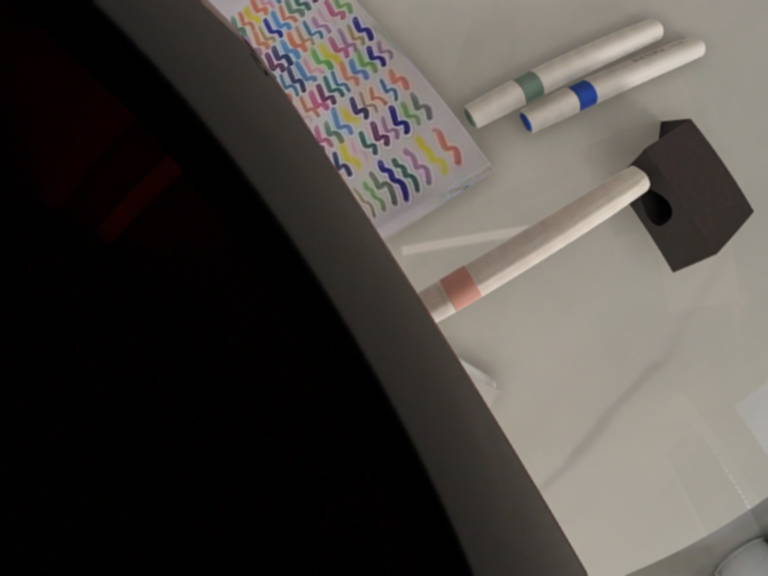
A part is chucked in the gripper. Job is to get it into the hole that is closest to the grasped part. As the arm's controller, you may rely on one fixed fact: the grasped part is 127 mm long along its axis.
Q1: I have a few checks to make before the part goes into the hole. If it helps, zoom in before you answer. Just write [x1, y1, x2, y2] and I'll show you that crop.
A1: [550, 50, 740, 240]
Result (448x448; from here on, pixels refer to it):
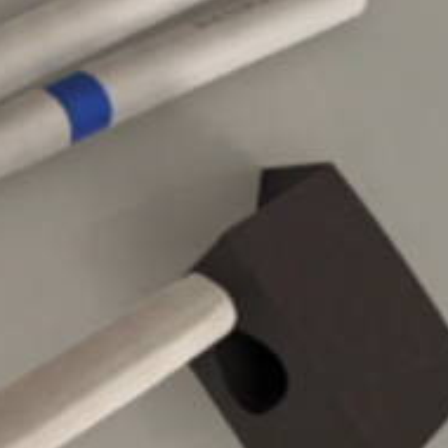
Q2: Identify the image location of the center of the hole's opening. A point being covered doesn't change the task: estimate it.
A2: (249, 371)
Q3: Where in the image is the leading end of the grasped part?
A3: (214, 302)
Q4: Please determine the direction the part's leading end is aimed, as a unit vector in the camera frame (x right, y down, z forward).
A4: [0.85, -0.50, -0.16]
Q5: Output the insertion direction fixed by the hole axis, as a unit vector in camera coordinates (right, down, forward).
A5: [0.86, -0.52, 0.03]
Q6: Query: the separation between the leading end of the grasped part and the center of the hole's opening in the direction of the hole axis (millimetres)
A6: 10.9
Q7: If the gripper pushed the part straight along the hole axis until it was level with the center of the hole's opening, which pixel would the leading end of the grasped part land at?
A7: (247, 279)
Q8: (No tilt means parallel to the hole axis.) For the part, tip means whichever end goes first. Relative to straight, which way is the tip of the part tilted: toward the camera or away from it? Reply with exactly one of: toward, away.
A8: toward
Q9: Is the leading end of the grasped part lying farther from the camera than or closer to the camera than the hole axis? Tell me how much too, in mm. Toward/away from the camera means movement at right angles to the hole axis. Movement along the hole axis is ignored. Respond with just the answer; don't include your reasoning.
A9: 14.6 mm closer
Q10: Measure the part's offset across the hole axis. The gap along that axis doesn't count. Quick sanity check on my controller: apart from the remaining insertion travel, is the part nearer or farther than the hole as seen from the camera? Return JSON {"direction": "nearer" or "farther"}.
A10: {"direction": "nearer"}
